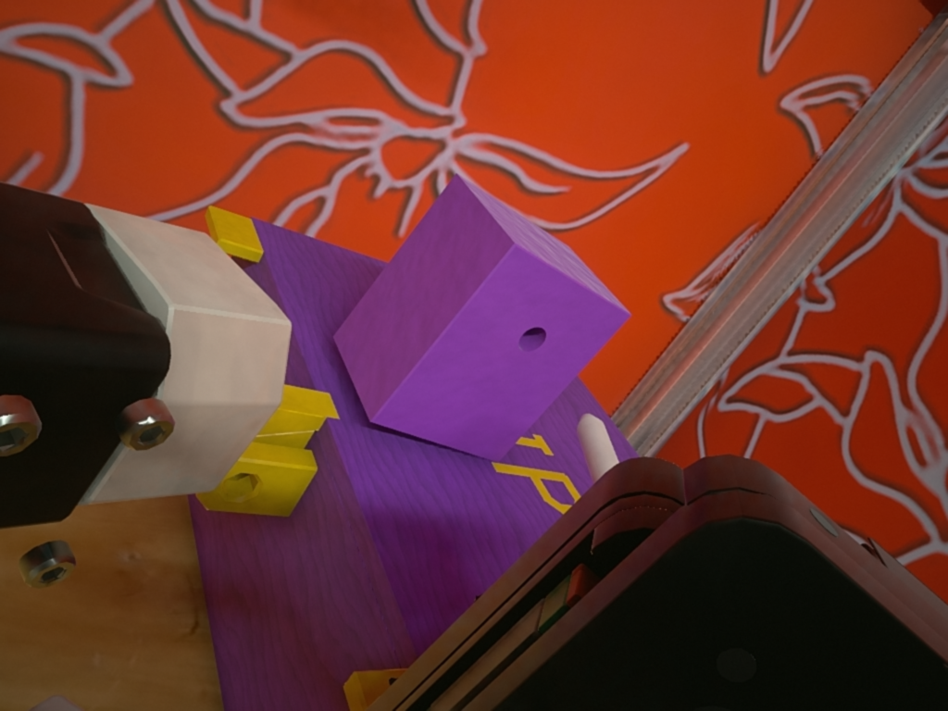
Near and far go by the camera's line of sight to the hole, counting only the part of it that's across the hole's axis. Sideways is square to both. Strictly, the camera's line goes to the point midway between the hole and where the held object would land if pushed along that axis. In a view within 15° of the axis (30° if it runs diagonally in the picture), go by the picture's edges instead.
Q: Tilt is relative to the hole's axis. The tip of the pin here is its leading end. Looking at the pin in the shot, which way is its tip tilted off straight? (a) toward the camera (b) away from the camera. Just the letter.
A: b
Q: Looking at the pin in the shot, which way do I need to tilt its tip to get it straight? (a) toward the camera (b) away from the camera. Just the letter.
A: a
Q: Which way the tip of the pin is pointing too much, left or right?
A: It points too much to the right.
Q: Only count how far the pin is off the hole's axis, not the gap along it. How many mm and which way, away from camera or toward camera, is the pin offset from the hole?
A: 7.4 mm away from the camera.
